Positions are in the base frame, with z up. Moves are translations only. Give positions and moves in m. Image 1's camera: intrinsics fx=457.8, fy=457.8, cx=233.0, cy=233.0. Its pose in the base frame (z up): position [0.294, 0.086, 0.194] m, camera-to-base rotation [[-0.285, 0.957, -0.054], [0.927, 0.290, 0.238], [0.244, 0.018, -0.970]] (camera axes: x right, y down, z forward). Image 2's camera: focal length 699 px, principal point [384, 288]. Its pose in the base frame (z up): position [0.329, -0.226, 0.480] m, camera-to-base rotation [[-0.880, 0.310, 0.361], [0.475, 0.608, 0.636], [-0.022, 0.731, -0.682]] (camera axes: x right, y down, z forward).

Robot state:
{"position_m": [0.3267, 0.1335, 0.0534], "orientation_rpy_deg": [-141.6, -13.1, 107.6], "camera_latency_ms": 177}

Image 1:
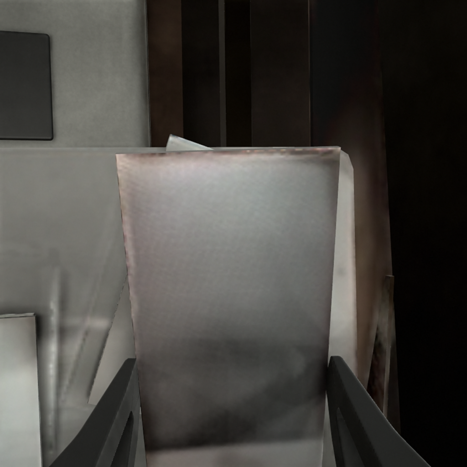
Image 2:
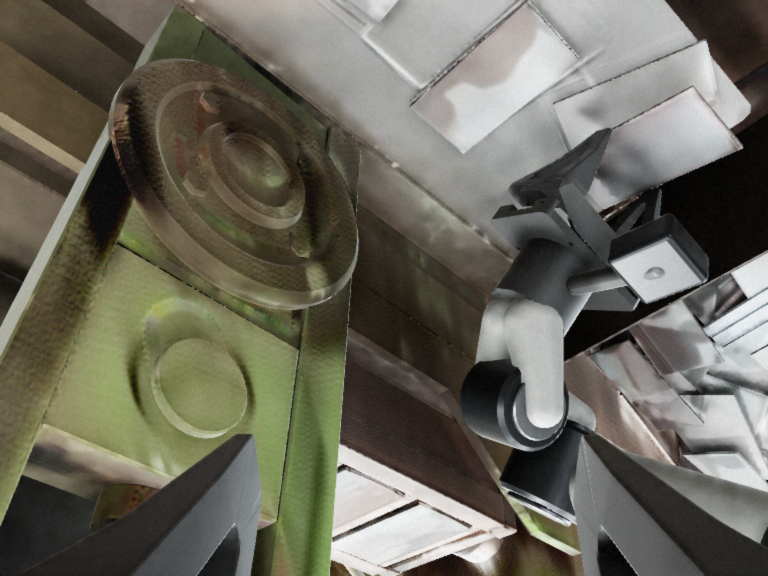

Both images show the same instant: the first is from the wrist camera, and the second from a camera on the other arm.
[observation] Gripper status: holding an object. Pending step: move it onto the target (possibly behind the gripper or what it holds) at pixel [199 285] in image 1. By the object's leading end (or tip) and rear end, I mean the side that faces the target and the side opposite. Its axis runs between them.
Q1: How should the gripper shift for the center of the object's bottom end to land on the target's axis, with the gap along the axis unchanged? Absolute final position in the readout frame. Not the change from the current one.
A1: [0.3196, 0.1299, 0.0534]
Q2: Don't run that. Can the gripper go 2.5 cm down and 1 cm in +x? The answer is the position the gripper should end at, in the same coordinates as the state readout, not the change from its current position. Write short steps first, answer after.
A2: Now at [0.3267, 0.1335, 0.0534]
Move by [0.0100, 0.0000, -0.0250]
x: 0.3267 + 0.0100 = 0.3367
y: 0.1335 + 0.0000 = 0.1335
z: 0.0534 - 0.0250 = 0.0284
Answer: [0.3367, 0.1335, 0.0284]
